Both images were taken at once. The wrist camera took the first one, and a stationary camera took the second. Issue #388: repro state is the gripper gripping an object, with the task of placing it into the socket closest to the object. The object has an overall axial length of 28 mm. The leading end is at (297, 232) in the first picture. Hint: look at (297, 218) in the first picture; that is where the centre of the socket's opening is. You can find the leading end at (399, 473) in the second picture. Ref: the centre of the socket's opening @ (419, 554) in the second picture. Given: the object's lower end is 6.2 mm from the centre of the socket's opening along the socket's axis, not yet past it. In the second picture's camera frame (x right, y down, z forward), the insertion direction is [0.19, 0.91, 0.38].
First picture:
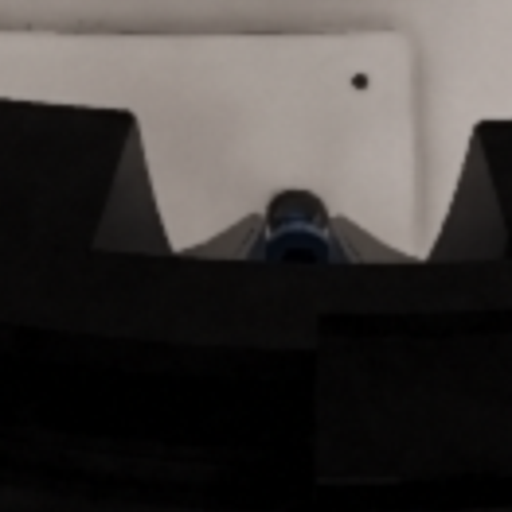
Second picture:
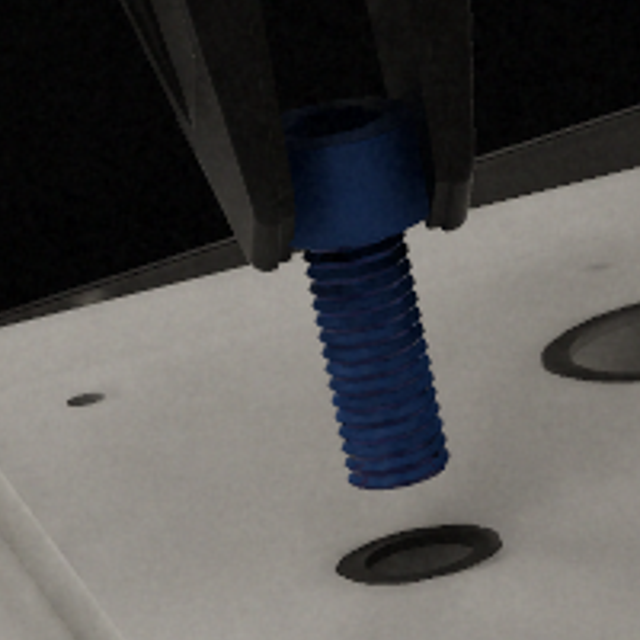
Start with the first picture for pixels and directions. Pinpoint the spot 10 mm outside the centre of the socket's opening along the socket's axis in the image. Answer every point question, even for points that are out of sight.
(297, 227)
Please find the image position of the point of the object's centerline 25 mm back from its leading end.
(296, 258)
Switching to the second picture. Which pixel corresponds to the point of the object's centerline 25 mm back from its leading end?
(347, 165)
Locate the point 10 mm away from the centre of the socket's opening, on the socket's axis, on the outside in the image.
(396, 433)
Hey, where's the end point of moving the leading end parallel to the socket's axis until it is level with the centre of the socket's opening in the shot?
(413, 548)
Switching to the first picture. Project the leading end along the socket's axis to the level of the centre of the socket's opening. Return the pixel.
(297, 226)
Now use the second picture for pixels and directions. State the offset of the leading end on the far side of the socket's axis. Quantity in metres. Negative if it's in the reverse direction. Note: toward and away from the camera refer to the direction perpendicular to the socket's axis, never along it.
0.002
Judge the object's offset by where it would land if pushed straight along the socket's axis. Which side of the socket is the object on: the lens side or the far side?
the far side
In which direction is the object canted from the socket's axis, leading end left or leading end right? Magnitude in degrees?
Left, 1°
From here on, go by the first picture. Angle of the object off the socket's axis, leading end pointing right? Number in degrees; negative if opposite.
1
